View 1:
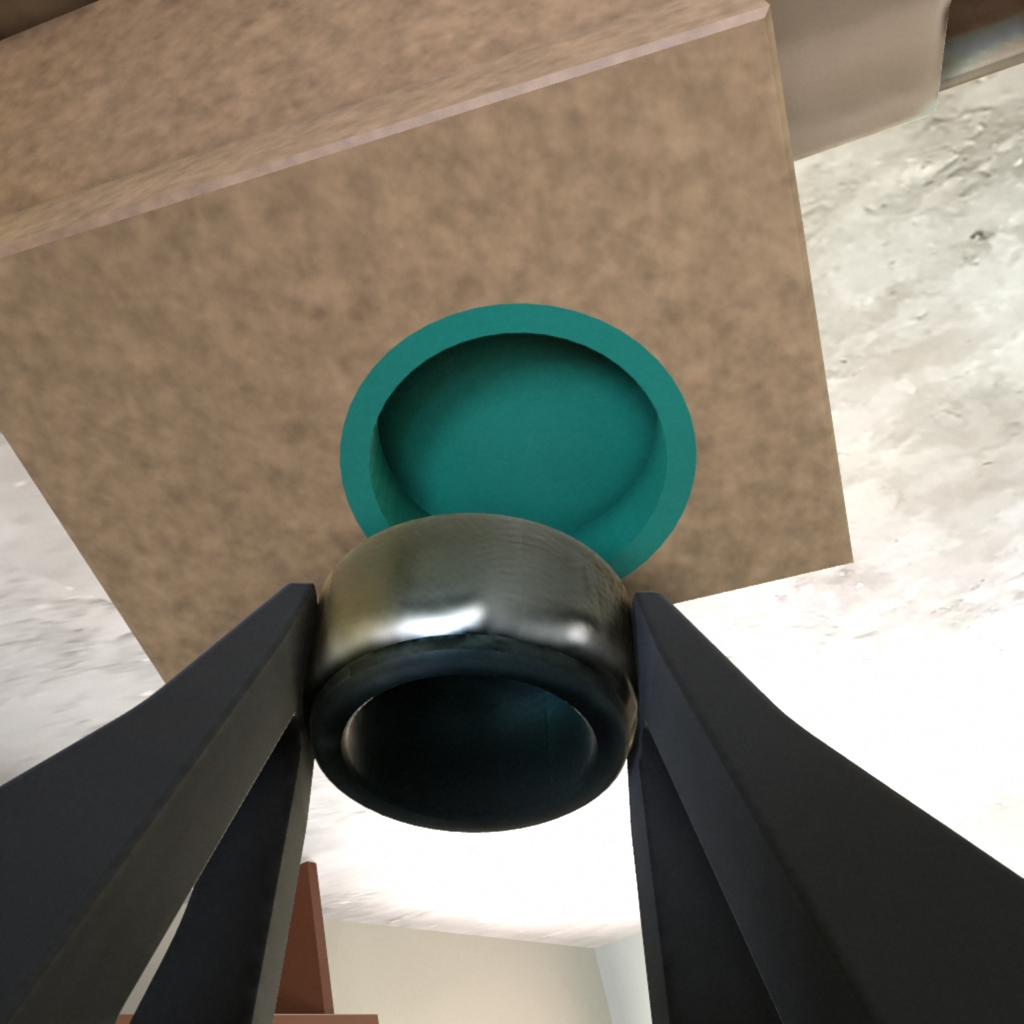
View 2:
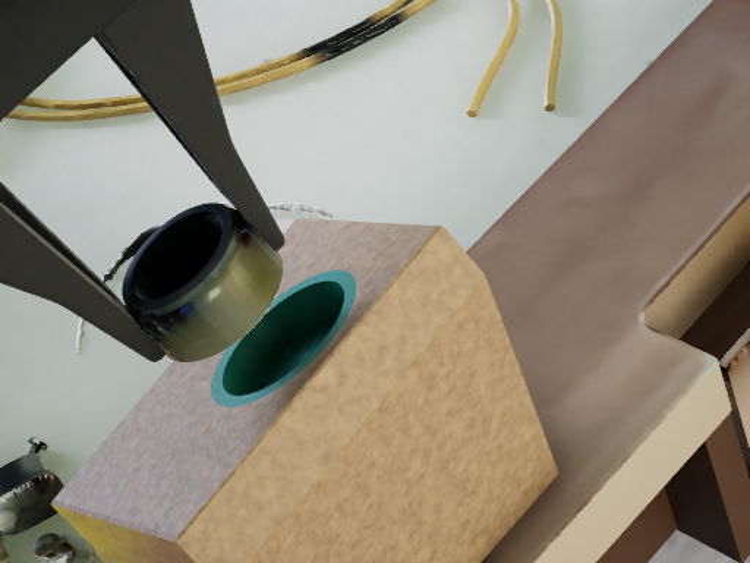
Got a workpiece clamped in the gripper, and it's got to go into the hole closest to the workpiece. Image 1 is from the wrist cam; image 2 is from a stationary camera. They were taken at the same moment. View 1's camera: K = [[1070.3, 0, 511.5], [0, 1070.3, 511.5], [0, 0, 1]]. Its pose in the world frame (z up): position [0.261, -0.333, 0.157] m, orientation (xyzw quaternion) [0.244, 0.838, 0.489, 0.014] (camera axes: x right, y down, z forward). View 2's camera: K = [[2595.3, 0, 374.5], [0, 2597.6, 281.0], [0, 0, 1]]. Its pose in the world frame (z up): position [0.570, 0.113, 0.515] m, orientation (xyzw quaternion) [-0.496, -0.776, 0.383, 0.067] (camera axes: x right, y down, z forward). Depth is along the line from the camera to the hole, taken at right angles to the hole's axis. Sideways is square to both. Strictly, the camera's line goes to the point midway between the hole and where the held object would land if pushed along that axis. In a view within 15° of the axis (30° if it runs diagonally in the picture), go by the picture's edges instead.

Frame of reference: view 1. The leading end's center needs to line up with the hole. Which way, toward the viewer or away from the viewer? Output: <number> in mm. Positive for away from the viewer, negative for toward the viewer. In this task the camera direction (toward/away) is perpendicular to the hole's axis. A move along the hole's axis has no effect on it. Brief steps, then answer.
View 1: leading end at (475, 619), hole at (518, 469)
View 2: leading end at (223, 304), hole at (282, 337)
Let g be the gap along the axis, d the offset away from view 1's camera, and s the offset to the right in view 1
s ≈ -4.9 mm
In view 1 it looks 16.9 mm out along the axis: 0.53 g + 0.85 d + 0.03 s = 16.9
In view 2 it looks 14.9 mm out along the axis: 0.92 g - 0.38 d = 14.9
Solving: g = 19.5 mm, d = 7.9 mm
So: -7.9
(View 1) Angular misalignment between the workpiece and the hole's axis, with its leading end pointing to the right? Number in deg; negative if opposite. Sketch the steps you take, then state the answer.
Leading end at (475, 619)
10 mm back along its center line: (472, 690)
If it were straight, that would be at (473, 680)
The difference has a component of 0.9 px to the left
At about 9.42 px/mm, that's 0.9 / 9.42 = 0.1 mm
Its rear end leans asin(0.1 / 10) = 1° that way, so its leading end points to the right
So: 1
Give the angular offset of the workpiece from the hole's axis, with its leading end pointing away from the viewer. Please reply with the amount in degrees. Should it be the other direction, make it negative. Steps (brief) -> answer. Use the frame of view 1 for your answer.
Leading end at (475, 619)
10 mm back along its center line: (472, 690)
If it were straight, that would be at (473, 680)
The difference has a component of 11.3 px away from the viewer
At about 6.94 px/mm, that's 11.3 / 6.94 = 1.6 mm
Its rear end leans asin(1.6 / 10) = 9° that way, so its leading end points toward the viewer
So: -9
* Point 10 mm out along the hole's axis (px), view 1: (519, 515)
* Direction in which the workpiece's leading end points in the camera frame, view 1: [0.01, -0.69, 0.73]
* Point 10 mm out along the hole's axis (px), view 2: (256, 308)
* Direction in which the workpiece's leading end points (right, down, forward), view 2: [0.56, 0.63, 0.54]
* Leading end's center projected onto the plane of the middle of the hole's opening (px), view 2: (276, 361)
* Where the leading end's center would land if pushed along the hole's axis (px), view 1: (478, 522)
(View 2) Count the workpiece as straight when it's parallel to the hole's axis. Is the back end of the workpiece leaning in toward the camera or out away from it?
toward
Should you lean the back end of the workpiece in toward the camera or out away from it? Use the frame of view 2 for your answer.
away
